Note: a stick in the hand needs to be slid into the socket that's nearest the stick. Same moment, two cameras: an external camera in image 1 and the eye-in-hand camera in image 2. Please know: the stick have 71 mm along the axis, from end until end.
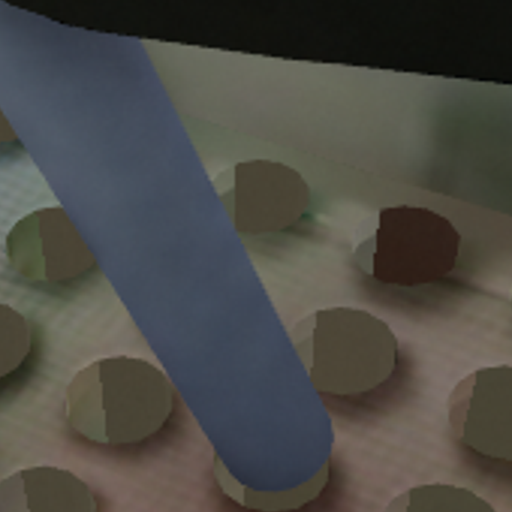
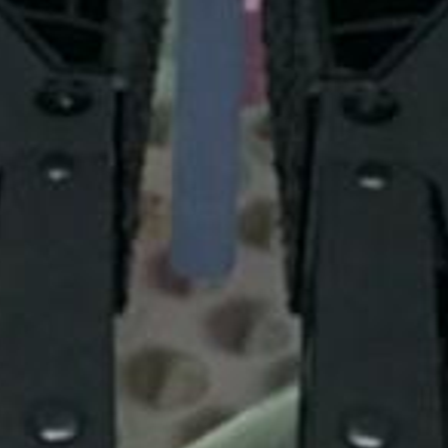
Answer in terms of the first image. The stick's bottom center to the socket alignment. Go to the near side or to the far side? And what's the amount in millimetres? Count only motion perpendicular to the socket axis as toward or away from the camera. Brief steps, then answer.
The first image: bottom at [276, 441], socket at [271, 463]
The second image: bottom at [202, 262], socket at [200, 271]
Let g be the gap along the axis, d the offset away from the first image's camera, and s the offset to the right in the first image
s ≈ 0.3 mm
In the first image it looks 1.7 mm out along the axis: 0.55 g + 0.84 d = 1.7
In the second image it looks 1.2 mm out along the axis: 0.64 g - 0.35 d - 0.68 s = 1.2
Solving: g = 2.4 mm, d = 0.4 mm
So: Near side, 0.4 mm
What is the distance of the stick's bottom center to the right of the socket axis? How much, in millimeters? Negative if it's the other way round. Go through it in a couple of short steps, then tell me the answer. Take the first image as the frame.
Bottom at [276, 441], socket at [271, 463]
Gap along the axis ≈ 2.4 mm
Pushed straight in, it lands at [275, 459]
Its miss has a component of 4.3 px right
Scale that way ≈ 13.23 px/mm
Offset = 4.3 / 13.23 = 0.3 mm
So: 0.3
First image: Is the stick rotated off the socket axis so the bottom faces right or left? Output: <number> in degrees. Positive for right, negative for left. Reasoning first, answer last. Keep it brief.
Bottom at [276, 441]
30 mm back along its center line: [152, 221]
If it were straight, that would be at [291, 162]
The difference has a component of 134.9 px left
At about 16.87 px/mm, that's 134.9 / 16.87 = 8.0 mm
Its upper end leans asin(8.0 / 30) = 15° that way, so its bottom points right
So: 15
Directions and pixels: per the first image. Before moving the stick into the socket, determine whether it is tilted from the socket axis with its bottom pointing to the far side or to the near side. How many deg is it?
Far side, 7 degrees
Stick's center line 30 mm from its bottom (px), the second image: [209, 60]
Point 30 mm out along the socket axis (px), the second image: [203, 113]
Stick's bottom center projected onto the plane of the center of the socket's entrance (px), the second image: [201, 274]
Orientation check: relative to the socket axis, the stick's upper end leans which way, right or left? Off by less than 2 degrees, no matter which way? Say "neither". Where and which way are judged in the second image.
neither
